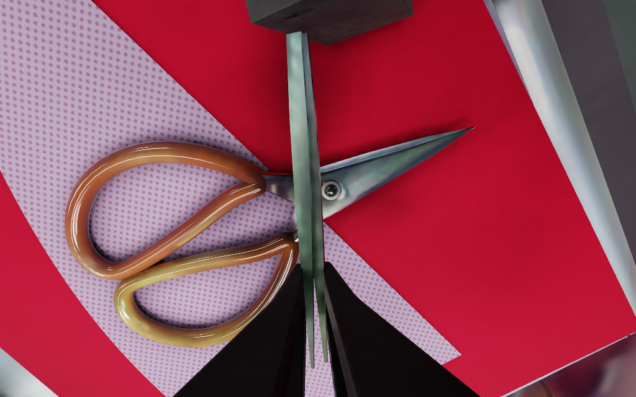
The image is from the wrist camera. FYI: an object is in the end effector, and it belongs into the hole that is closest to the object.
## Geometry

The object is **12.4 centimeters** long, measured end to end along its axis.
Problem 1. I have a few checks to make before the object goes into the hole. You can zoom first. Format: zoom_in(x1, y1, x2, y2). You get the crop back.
zoom_in(210, 0, 410, 200)
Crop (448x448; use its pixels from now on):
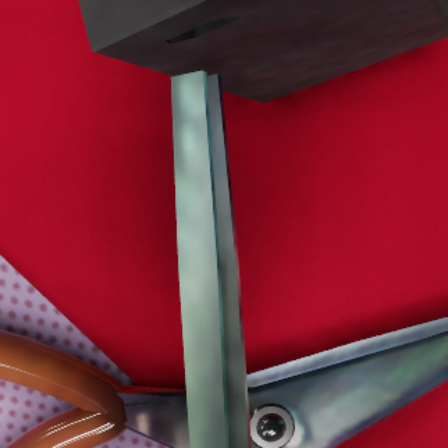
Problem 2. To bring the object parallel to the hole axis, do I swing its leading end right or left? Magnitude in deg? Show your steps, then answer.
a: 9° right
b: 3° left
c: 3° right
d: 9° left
Leading end at (195, 74)
50 mm back along its center line: (219, 432)
If it were straight, that would be at (271, 422)
The difference has a component of 52.3 px left
At about 6.4 px/mm, that's 52.3 / 6.4 = 8.2 mm
Its tail end leans asin(8.2 / 50) = 9° that way, so its leading end points right
Answer: d
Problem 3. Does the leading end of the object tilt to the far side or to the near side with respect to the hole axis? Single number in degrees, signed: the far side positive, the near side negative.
2
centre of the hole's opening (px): (202, 29)
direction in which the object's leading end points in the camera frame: [-0.06, -0.97, -0.24]
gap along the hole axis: 5.0 mm
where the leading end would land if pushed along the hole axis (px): (186, 32)
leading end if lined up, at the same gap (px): (211, 70)
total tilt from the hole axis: 10°
